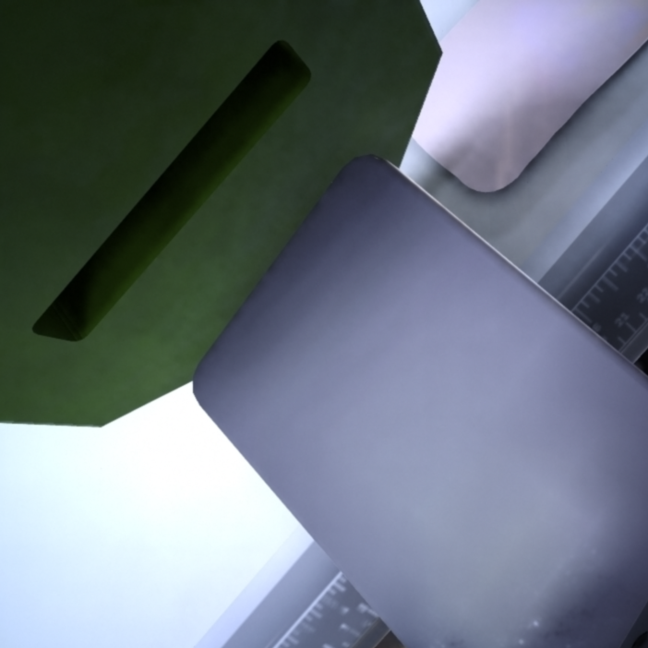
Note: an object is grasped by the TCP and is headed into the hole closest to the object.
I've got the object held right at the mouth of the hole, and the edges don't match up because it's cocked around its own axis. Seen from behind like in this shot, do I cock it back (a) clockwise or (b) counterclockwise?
a
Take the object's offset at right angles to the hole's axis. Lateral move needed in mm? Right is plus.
-8.0 mm
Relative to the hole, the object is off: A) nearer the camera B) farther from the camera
B
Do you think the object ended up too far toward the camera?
No
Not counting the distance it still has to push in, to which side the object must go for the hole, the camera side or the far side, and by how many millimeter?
To the camera side, 34.5 mm.
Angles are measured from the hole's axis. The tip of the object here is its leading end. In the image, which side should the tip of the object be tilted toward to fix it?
Right
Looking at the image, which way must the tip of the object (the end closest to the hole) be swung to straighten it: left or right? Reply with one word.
right
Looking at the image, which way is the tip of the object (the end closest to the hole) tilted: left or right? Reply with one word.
left
